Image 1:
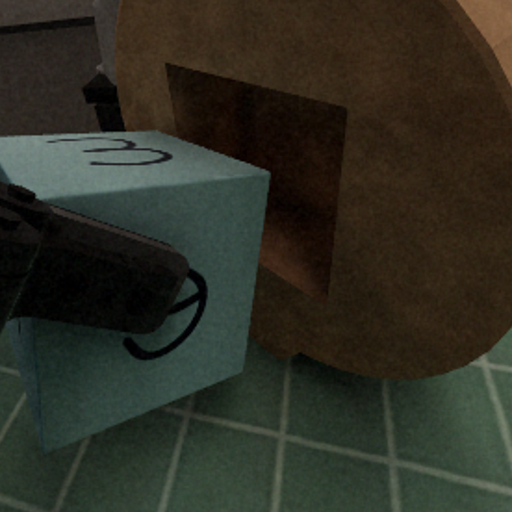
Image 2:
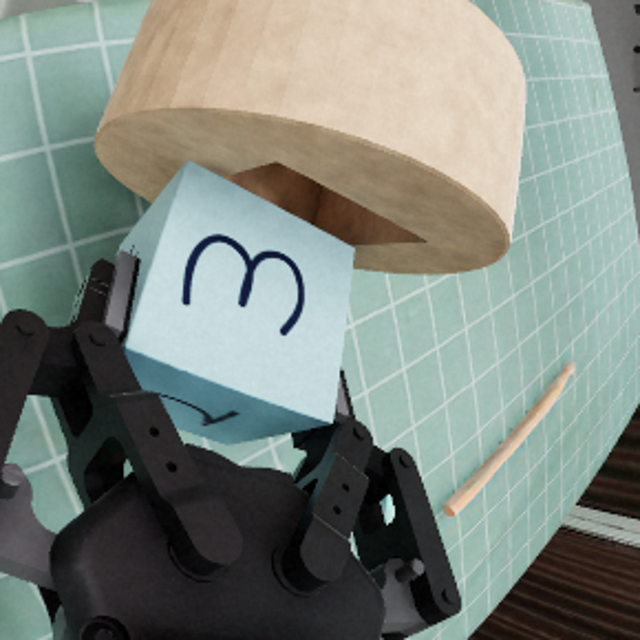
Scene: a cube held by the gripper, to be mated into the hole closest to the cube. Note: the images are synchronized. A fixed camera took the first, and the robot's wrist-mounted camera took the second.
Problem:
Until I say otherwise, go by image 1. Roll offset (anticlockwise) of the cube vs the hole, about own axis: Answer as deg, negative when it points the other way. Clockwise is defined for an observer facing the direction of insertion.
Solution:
8
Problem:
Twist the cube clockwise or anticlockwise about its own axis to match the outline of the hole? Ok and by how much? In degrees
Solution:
8° clockwise
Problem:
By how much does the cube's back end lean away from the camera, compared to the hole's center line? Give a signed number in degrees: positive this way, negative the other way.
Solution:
-8
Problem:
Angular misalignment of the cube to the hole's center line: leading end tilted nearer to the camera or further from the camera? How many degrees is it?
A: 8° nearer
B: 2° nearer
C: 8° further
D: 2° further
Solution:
C
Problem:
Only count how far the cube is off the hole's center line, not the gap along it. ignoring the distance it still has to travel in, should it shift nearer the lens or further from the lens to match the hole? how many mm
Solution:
nearer the lens, 24.2 mm
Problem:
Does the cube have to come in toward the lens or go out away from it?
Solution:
in
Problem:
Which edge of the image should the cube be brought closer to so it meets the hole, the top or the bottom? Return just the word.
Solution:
top
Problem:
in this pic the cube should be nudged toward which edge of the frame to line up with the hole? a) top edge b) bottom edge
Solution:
a
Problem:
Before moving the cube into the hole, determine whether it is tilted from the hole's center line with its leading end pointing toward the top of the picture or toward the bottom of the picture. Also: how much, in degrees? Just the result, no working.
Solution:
20° down
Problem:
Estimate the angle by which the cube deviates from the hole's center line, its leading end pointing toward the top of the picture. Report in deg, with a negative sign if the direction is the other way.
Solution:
-20
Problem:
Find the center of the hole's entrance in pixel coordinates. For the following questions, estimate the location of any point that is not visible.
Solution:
[244, 182]
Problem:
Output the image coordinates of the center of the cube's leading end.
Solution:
[196, 239]
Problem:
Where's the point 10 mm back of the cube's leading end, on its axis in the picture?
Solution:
[173, 243]
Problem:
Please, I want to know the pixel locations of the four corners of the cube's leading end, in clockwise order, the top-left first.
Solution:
[157, 130], [272, 171], [244, 372], [151, 278]
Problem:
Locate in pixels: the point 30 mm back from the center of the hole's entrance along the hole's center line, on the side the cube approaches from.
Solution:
[175, 226]
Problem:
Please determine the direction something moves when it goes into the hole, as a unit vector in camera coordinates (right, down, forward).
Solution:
[0.77, -0.48, 0.42]
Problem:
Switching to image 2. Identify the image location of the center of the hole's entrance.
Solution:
[296, 214]
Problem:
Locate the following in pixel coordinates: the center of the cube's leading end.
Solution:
[228, 245]
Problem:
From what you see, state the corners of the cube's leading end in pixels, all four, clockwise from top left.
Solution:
[188, 158], [355, 247], [257, 306], [120, 243]
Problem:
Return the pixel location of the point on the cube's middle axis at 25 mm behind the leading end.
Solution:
[214, 302]
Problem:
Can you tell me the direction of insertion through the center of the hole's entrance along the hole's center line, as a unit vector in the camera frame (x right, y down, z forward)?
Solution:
[0.26, -0.94, 0.21]
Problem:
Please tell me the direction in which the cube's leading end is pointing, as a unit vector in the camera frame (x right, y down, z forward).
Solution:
[0.18, -0.82, 0.55]
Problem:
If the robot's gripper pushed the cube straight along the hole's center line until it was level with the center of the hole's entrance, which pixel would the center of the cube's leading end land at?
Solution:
[239, 208]
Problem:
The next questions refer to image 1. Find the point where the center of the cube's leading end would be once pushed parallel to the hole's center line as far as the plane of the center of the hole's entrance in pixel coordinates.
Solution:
[225, 218]
